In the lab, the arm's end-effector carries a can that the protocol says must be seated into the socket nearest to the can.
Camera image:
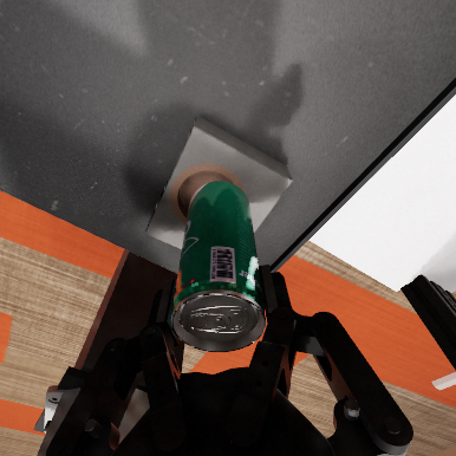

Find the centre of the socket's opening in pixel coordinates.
[207, 200]
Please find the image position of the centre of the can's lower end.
[219, 204]
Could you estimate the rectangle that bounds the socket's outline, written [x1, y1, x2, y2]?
[177, 170, 238, 226]
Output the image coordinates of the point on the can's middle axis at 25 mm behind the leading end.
[219, 220]
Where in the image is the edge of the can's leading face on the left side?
[192, 203]
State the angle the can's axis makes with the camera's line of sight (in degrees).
29
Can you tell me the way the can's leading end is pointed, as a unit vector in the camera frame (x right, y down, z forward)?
[0.03, -0.65, 0.76]
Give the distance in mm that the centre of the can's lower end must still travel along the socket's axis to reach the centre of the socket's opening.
14.8 mm
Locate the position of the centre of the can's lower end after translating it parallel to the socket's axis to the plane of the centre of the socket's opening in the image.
[219, 197]
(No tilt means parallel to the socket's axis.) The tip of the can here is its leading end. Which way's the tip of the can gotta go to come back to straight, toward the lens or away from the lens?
Away
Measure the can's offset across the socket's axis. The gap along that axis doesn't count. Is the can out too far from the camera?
No
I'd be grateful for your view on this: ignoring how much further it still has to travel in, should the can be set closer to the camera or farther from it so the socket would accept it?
farther
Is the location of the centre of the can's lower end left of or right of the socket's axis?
Right
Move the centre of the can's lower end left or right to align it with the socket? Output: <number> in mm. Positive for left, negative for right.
10.6
